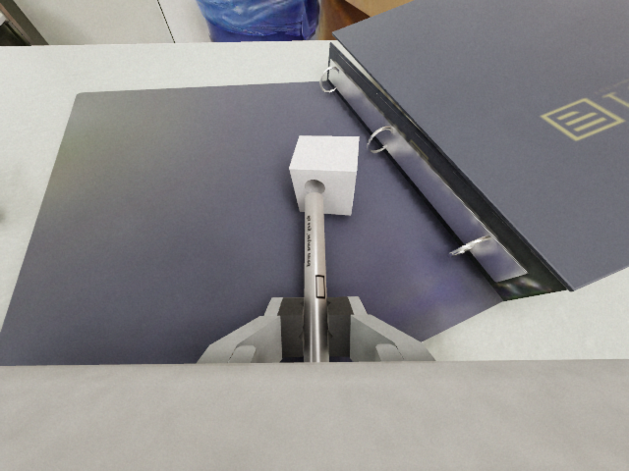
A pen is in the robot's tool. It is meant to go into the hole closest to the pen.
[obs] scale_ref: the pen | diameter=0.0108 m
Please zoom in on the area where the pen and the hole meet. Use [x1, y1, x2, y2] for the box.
[260, 140, 370, 250]
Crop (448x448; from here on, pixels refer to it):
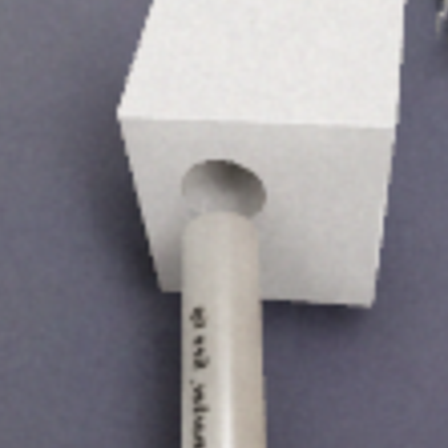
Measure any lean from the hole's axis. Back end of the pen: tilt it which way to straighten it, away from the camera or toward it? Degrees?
Toward the camera, 3°
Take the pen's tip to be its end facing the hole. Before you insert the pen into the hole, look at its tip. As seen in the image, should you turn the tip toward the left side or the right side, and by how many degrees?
The right side, 10 degrees
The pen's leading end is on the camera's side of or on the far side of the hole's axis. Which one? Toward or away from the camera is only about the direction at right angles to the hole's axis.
far side
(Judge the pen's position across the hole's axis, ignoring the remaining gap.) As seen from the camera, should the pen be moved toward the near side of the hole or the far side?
near
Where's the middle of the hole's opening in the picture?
[223, 192]
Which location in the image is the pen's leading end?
[220, 230]
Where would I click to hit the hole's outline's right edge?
[265, 201]
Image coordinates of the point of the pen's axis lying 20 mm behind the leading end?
[222, 349]
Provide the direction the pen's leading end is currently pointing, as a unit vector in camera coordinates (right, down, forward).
[-0.01, -0.90, 0.44]
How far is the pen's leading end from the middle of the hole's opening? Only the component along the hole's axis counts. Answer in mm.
5.5 mm
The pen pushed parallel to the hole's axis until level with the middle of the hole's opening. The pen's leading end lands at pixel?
[226, 203]
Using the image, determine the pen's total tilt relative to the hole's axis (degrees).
11
